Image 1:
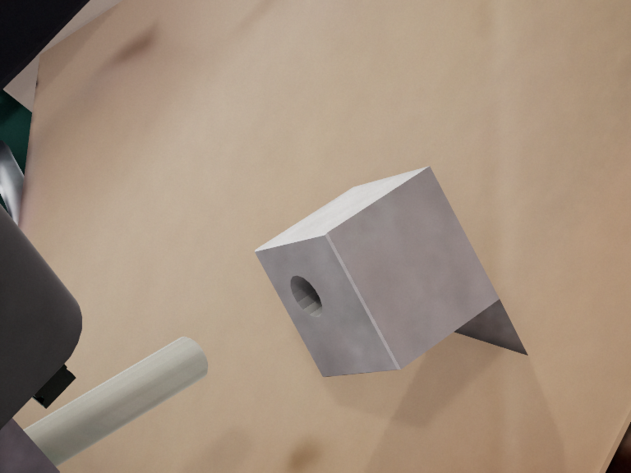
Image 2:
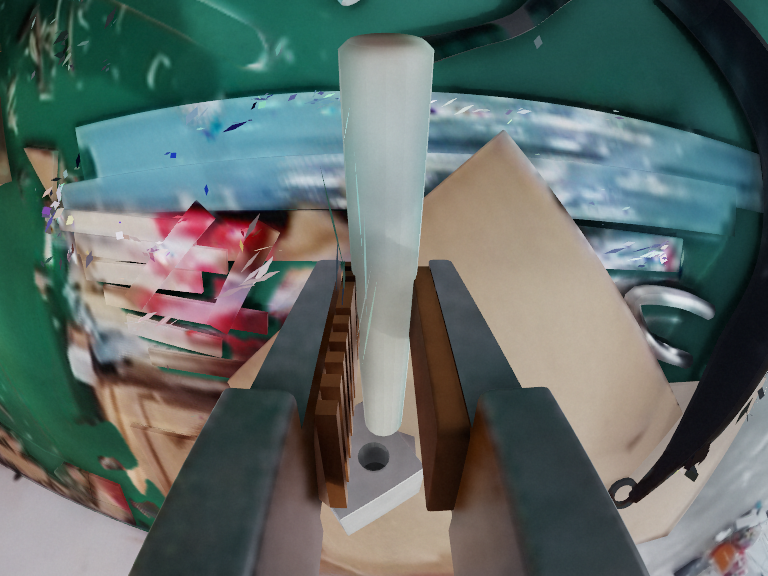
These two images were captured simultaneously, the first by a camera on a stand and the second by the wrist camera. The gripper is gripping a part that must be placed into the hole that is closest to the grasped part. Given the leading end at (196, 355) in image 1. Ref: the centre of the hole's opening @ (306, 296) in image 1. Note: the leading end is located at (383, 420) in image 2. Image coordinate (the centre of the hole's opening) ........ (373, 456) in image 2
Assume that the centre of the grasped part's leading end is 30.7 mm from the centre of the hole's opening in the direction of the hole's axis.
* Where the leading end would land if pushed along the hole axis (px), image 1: (296, 288)
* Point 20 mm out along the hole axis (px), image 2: (372, 434)
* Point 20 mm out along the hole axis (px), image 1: (241, 339)

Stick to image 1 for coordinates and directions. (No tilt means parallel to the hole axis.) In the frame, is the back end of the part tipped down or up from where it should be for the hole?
up
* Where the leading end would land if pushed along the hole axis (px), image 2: (383, 457)
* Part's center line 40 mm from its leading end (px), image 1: (52, 440)
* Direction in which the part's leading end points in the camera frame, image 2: [0.00, 0.67, 0.74]

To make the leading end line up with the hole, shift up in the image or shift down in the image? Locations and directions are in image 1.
Down

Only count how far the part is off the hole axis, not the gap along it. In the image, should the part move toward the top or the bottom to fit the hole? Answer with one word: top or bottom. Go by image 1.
bottom

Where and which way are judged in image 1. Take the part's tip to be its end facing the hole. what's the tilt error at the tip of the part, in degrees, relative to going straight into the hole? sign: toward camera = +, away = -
-2°
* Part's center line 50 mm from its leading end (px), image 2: (384, 313)

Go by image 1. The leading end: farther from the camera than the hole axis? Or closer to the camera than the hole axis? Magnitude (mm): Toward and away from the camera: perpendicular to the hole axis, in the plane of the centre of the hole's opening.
Farther, 2.2 mm
